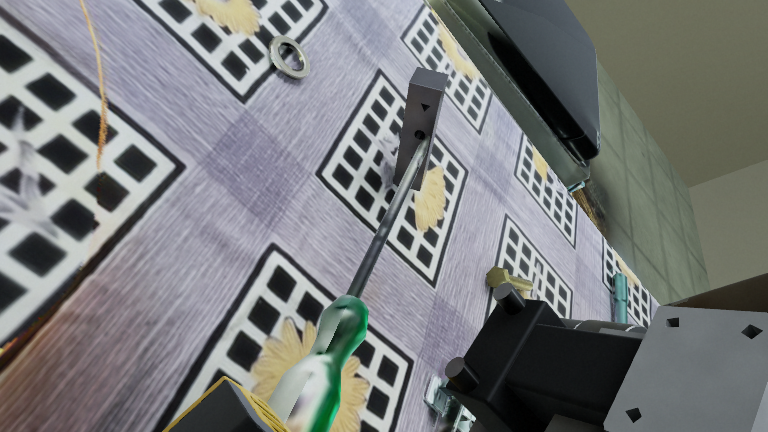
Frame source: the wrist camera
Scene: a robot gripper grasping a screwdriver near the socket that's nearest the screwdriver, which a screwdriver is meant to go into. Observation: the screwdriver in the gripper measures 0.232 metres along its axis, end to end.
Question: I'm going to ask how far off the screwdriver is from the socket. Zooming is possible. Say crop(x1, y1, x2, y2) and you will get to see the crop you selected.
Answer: crop(380, 80, 480, 180)
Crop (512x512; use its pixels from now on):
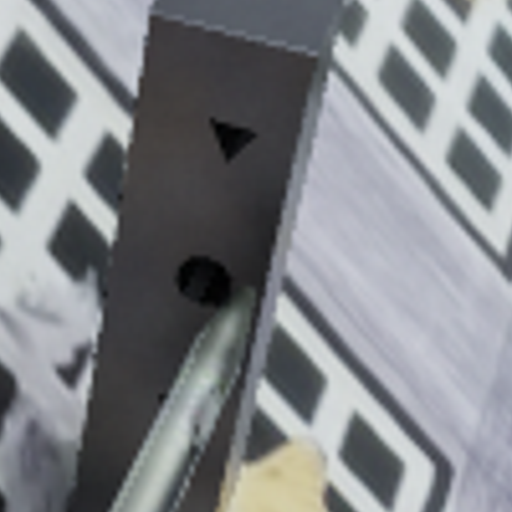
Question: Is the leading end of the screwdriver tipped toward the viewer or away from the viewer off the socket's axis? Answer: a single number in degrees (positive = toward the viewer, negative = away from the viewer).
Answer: -6
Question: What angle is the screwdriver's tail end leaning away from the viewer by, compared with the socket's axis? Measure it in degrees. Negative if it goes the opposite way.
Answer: -6
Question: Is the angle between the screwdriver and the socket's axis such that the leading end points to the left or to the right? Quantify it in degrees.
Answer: right, 3 degrees
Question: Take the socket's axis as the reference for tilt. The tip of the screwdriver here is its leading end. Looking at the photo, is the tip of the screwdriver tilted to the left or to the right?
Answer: To the right.
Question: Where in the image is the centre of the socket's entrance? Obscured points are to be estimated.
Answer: (204, 281)
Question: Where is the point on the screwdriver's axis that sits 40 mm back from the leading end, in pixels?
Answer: (162, 460)
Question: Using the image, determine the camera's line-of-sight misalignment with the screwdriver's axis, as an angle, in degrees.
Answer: 31 degrees
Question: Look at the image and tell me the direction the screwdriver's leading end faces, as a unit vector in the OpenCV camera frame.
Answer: [0.30, -0.59, 0.75]
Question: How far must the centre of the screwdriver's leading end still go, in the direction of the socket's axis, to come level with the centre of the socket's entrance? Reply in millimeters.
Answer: 1 mm
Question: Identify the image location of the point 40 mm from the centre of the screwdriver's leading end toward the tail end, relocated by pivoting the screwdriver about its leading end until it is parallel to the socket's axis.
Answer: (165, 494)
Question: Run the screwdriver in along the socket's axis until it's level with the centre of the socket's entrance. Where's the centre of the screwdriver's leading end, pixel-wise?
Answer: (247, 290)
